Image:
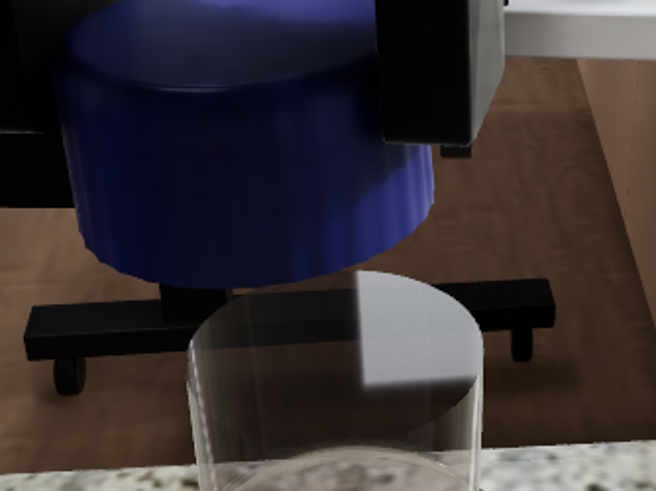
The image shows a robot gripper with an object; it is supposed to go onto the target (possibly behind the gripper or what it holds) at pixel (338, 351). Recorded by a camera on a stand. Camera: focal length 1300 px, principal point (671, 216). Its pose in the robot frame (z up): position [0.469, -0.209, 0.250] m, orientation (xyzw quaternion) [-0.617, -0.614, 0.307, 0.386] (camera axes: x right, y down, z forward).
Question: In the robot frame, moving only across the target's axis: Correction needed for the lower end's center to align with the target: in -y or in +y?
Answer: +y

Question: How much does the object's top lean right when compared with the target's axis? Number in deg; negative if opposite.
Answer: -3

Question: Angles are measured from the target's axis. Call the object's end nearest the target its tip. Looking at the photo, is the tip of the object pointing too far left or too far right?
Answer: It's pointing too far right.

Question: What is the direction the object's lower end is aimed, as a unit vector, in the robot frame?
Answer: [0.06, 0.06, -1.00]

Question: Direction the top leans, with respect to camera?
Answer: Away from the camera.

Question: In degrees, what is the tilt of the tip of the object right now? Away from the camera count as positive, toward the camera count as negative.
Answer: -4°

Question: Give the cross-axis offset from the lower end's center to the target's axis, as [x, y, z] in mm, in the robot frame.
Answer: [10.6, 8.2, 0.0]

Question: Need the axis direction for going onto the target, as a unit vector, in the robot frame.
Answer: [0.00, 0.00, -1.00]

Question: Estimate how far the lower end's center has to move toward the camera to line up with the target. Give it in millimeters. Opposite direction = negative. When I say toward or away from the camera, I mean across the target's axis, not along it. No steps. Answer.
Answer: 12.1

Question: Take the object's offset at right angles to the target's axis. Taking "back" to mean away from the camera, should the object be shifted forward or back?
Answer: forward

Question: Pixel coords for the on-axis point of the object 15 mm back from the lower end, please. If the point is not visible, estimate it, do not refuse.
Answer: (242, 46)

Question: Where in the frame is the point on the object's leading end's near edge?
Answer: (263, 287)

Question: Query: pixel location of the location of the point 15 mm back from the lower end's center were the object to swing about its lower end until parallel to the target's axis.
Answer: (251, 50)

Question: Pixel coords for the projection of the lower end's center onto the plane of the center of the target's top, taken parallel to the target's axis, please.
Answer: (268, 279)
